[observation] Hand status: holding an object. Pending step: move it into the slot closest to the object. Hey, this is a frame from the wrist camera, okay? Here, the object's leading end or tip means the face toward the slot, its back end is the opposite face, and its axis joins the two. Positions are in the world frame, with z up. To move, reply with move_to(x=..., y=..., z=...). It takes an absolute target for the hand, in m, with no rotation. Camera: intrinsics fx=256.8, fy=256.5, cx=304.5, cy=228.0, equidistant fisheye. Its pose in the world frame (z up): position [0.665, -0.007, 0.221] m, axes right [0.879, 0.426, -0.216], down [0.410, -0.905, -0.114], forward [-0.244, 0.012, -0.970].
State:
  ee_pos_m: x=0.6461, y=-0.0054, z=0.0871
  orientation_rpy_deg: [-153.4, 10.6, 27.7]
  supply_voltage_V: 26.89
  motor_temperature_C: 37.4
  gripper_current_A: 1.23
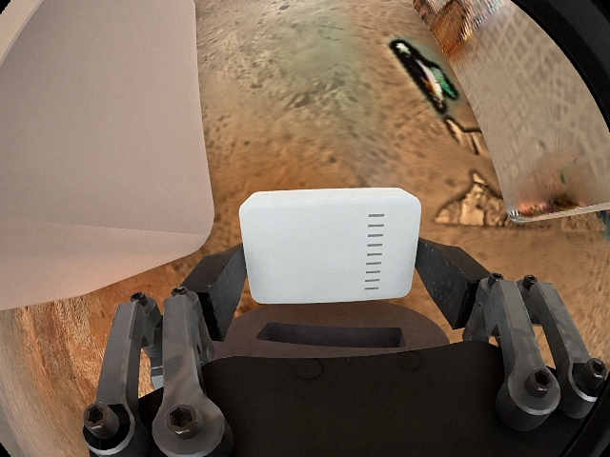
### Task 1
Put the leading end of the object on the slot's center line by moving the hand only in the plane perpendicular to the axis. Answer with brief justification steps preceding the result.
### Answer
Now at x=0.6461, y=-0.0054, z=0.0871
Move by x=-0.0004, y=-0.0001, z=-0.0006
x: 0.6461 - 0.0004 = 0.6457
y: -0.0054 - 0.0001 = -0.0055
z: 0.0871 - 0.0006 = 0.0865
So: move_to(x=0.6457, y=-0.0055, z=0.0865)

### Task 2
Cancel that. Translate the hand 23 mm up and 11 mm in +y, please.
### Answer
move_to(x=0.6461, y=0.0056, z=0.1101)
